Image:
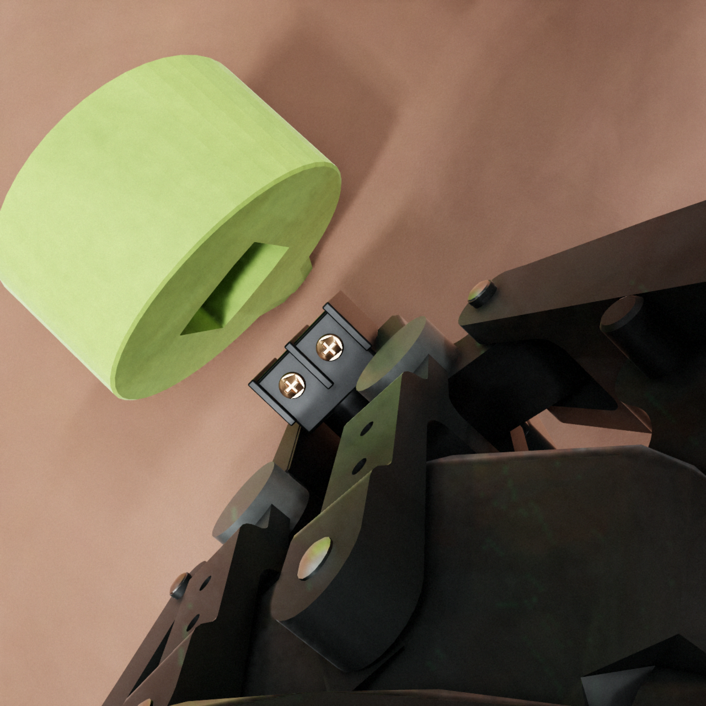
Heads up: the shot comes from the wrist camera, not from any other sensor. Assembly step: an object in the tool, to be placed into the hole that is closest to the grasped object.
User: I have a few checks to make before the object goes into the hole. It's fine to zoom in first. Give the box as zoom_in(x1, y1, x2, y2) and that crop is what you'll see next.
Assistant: zoom_in(70, 160, 390, 480)
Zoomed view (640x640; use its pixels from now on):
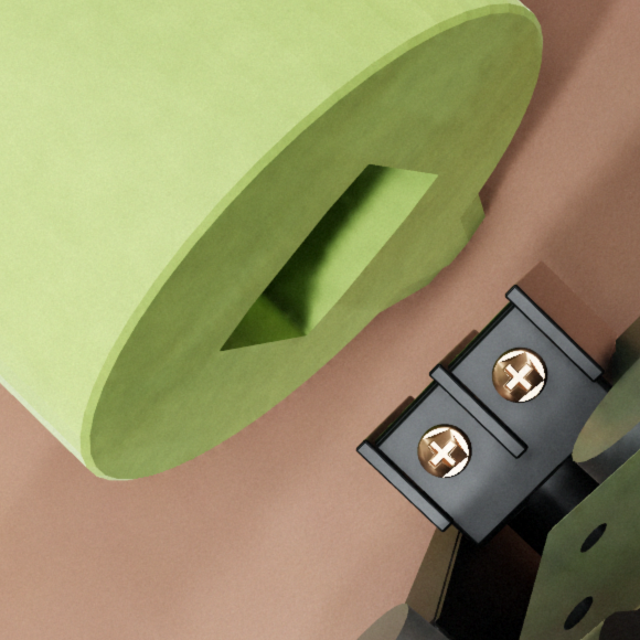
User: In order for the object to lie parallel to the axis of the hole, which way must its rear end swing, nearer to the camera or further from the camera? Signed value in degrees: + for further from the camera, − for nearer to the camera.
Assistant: -9.1
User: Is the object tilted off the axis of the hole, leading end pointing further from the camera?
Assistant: no
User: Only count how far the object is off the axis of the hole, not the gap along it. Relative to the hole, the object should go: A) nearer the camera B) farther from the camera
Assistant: B
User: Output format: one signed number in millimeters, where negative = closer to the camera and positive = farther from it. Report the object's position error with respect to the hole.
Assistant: -5.2
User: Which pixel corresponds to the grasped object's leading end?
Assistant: (452, 349)
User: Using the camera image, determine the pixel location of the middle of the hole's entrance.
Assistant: (334, 258)
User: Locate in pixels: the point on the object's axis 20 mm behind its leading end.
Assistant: (572, 465)
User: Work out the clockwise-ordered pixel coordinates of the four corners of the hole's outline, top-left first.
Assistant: (365, 163), (441, 175), (310, 335), (214, 352)
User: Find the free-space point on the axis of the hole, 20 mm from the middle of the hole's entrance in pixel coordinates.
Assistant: (450, 367)
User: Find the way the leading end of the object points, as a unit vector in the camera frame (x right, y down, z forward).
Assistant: [-0.72, -0.69, -0.08]
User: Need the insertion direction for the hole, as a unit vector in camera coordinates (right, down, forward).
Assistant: [-0.73, -0.68, 0.08]
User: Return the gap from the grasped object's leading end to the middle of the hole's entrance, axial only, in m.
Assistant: 0.0195 m
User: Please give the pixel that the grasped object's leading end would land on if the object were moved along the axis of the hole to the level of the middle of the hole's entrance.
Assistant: (335, 239)
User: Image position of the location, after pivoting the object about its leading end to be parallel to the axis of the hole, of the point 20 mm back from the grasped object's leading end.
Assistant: (575, 464)
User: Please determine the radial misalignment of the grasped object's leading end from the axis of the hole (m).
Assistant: 0.0055 m
